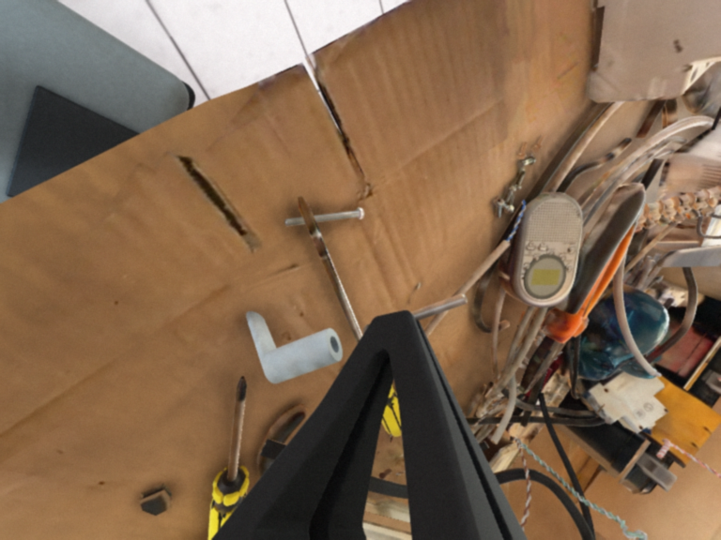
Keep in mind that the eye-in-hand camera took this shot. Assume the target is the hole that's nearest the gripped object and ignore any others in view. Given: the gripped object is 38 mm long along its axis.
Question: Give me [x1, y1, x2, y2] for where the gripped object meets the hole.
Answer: [320, 270, 460, 410]
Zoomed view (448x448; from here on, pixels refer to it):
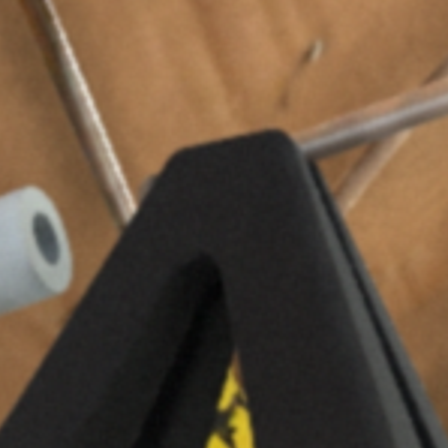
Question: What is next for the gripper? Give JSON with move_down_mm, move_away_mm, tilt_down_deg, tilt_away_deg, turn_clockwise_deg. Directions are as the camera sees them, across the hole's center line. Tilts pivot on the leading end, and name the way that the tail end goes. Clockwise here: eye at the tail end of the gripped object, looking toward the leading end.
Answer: {"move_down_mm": -0.4, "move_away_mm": 0.1, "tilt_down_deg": 0, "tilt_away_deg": 13, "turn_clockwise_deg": 0}
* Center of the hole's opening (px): [46, 238]
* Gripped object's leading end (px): [144, 205]
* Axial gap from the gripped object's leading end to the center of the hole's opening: 12.7 mm
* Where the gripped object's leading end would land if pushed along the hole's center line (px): [47, 241]
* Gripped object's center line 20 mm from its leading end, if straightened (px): [308, 145]
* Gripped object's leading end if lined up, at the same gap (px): [143, 202]
